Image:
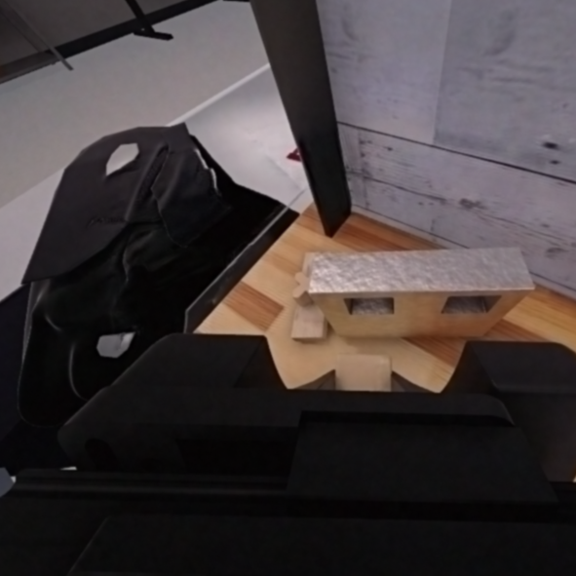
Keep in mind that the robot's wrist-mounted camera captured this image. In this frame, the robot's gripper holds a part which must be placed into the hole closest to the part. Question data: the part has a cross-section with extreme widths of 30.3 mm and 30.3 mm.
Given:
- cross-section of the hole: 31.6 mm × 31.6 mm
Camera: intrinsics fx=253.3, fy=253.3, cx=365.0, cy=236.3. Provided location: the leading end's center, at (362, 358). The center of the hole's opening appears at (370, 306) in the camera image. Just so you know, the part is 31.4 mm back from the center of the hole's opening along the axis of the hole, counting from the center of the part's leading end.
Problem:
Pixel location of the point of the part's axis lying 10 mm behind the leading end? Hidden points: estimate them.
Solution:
(361, 377)
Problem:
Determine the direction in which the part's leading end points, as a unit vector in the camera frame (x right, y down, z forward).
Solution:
[0.02, -0.81, 0.59]
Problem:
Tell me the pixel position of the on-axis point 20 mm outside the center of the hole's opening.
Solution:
(369, 338)
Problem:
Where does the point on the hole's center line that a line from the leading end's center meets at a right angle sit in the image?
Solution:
(369, 358)
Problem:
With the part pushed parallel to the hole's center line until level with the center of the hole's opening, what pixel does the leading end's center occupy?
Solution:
(363, 307)
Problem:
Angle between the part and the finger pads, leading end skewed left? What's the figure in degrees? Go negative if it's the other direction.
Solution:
0
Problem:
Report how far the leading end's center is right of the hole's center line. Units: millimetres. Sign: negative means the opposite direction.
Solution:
-5
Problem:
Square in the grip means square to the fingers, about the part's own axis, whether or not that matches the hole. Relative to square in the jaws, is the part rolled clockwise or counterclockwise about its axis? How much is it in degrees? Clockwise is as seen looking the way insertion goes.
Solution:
clockwise, 6°
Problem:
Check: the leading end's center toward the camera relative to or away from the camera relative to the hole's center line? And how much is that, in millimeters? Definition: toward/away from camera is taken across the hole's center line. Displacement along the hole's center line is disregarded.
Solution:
away, 1 mm
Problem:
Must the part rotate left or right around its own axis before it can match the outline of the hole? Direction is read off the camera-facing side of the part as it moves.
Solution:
left
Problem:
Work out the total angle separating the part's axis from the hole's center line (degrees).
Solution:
1°
